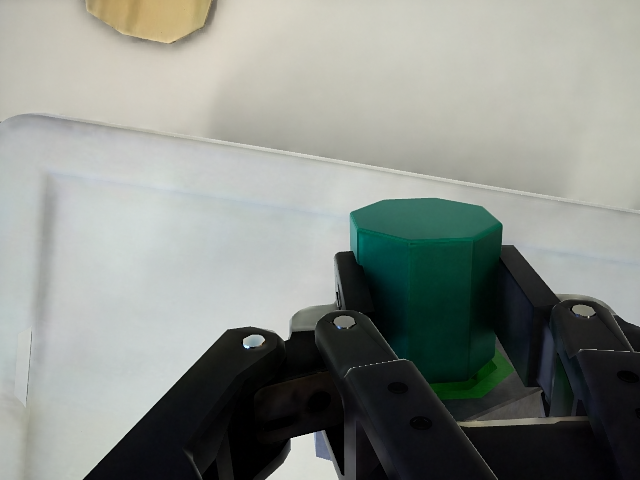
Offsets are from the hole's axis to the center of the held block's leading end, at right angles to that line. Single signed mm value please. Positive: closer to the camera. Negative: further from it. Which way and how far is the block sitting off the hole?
-2
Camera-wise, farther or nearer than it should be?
Farther
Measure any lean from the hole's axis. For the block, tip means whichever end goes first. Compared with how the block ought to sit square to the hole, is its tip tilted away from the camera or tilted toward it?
Away from the camera
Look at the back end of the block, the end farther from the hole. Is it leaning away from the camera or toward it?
Toward it
